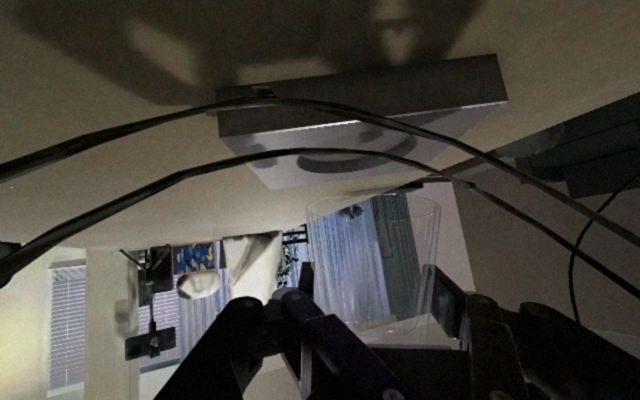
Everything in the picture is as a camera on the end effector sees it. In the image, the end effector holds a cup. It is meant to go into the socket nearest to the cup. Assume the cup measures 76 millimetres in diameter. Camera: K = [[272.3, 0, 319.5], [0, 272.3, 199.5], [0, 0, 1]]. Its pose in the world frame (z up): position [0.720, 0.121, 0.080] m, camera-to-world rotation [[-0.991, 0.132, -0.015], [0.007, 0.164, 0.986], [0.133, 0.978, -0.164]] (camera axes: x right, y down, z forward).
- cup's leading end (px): (370,210)
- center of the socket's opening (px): (355,156)
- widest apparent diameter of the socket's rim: 123 px
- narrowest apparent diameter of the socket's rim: 37 px
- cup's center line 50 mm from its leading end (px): (370,301)
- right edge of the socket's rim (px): (417,144)
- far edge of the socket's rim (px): (358,170)
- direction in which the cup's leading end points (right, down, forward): [0.04, -0.97, 0.24]
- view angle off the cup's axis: 78°
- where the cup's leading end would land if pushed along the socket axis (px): (359,148)
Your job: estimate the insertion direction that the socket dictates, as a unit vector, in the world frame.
[0.00, 0.00, -1.00]
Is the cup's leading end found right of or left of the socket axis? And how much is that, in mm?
right, 3 mm
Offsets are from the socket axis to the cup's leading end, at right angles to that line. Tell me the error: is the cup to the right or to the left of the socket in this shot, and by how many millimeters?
To the right, 3 millimeters
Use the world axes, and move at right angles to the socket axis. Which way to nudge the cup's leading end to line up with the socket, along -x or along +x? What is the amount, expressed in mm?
+x, 1 mm
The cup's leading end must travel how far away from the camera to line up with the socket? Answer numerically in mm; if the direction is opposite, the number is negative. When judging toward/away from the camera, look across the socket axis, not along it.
15
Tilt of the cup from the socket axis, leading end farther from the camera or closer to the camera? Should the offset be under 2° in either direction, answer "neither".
farther
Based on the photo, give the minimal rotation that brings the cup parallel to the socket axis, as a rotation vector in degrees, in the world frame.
[-5, -10, 0]
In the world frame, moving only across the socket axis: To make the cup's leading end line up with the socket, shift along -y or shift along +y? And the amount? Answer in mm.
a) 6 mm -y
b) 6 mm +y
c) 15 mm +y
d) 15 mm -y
c
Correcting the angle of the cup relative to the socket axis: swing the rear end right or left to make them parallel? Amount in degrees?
right, 9°
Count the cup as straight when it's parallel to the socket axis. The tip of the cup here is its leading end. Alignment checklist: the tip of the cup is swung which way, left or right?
right
